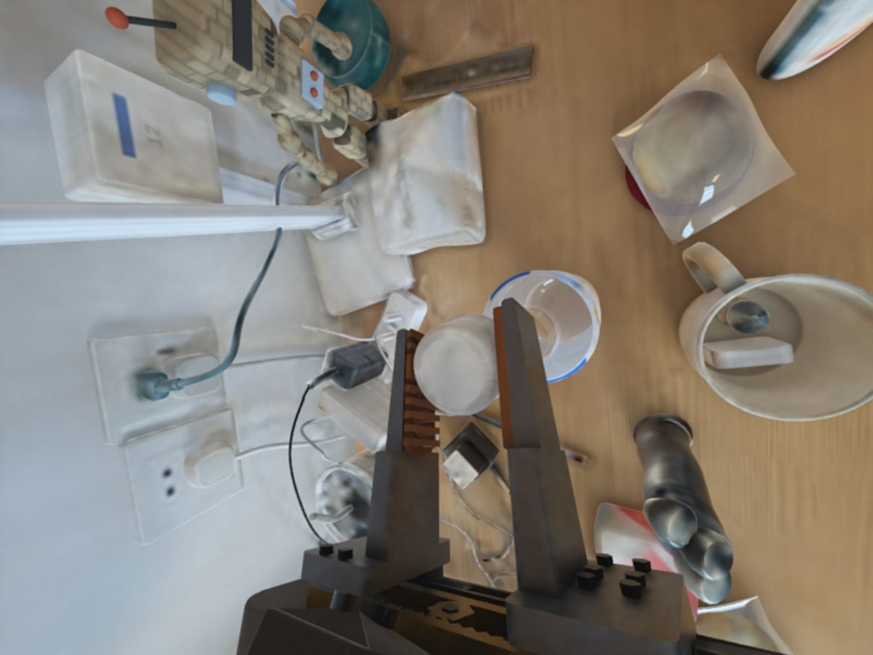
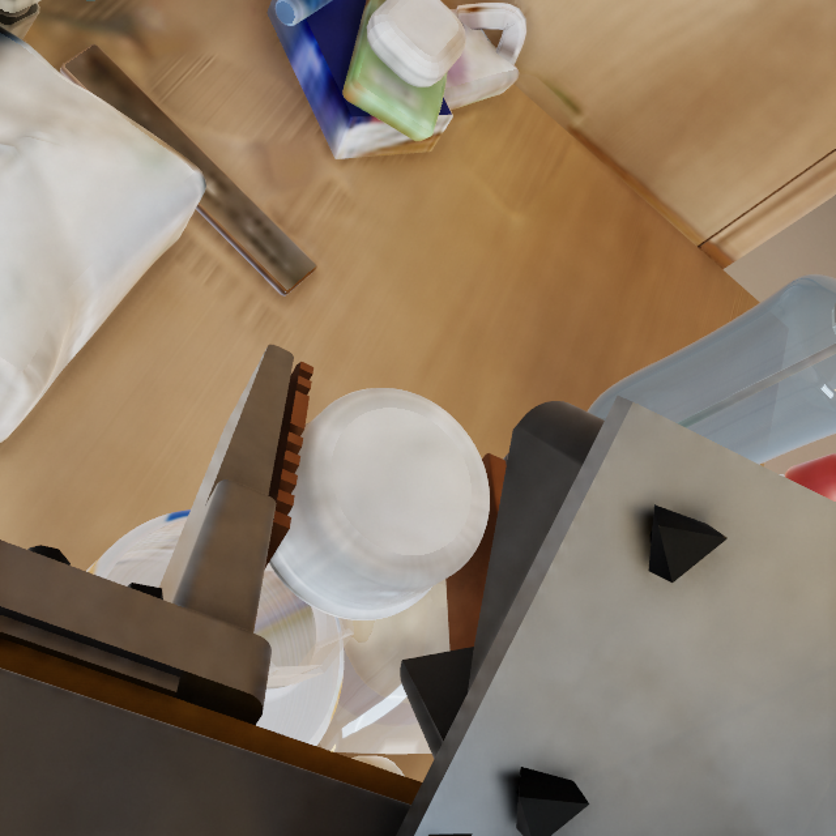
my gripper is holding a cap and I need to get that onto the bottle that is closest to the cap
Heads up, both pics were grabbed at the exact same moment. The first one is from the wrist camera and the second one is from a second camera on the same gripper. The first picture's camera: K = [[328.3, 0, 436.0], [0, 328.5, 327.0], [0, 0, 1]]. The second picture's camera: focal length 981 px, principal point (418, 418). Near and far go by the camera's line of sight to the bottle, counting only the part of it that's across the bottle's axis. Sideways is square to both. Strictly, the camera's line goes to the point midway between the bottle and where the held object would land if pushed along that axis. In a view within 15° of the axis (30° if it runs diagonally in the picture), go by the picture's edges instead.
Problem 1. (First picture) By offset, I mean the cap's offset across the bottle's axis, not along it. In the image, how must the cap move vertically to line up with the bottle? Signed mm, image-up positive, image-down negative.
+0.7 mm
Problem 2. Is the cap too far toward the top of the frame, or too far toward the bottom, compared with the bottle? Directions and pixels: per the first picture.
Too far toward the bottom
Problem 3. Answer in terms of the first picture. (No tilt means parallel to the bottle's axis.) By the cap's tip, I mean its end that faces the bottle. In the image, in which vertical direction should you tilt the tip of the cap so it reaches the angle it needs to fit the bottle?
Down
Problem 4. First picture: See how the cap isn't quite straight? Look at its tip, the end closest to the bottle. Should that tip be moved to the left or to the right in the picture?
Left
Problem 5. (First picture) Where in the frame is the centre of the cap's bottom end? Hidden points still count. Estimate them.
(473, 357)
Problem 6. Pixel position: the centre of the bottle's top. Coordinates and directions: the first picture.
(522, 339)
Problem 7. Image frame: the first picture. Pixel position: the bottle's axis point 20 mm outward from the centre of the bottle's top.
(511, 348)
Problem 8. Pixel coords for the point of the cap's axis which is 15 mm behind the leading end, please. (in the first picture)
(453, 370)
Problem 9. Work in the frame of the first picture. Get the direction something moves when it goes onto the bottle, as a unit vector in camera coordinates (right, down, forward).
[0.43, -0.13, 0.89]
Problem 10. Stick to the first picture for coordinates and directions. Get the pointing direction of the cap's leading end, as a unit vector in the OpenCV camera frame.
[0.49, -0.18, 0.85]
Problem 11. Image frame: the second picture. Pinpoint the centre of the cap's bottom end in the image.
(353, 517)
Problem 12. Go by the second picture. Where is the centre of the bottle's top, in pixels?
(294, 608)
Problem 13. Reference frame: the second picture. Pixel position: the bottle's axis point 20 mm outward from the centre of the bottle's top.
(347, 580)
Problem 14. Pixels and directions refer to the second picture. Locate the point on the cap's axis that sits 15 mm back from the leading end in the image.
(397, 484)
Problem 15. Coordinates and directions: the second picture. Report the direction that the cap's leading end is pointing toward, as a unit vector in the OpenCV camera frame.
[-0.45, 0.38, 0.81]
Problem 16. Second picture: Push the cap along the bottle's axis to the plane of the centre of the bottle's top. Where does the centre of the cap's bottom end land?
(253, 579)
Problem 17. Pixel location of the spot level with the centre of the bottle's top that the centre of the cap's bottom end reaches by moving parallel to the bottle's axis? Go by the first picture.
(501, 340)
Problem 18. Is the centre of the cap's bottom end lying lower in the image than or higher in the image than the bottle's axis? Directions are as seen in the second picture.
higher
